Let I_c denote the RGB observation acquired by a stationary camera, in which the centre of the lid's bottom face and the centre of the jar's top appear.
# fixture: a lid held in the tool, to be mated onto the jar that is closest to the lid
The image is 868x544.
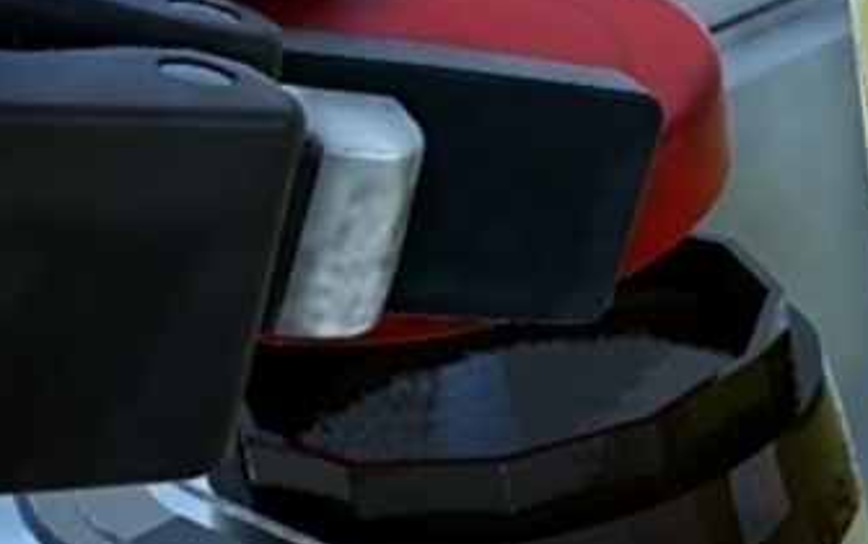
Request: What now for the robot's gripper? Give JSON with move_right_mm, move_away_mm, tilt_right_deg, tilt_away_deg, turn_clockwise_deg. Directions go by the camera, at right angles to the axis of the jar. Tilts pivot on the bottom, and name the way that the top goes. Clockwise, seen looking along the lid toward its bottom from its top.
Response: {"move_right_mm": 6.3, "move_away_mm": -1.6, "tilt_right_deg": -2, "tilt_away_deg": 5, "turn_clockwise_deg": 0}
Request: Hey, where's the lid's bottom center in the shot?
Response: [407, 180]
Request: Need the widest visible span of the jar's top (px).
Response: 573 px
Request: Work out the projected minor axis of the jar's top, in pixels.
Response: 239 px
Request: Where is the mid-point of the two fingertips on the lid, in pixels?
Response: [498, 74]
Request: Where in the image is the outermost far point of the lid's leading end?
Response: [387, 52]
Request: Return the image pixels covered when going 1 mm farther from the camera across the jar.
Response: 4.1
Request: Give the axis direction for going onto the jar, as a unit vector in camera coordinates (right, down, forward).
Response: [0.12, 0.89, 0.45]
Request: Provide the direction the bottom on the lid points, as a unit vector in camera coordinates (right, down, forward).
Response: [0.07, 0.85, 0.52]
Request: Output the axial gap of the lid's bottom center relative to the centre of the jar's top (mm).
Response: 16.8 mm
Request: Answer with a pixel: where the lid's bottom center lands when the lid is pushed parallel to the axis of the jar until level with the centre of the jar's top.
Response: [438, 333]
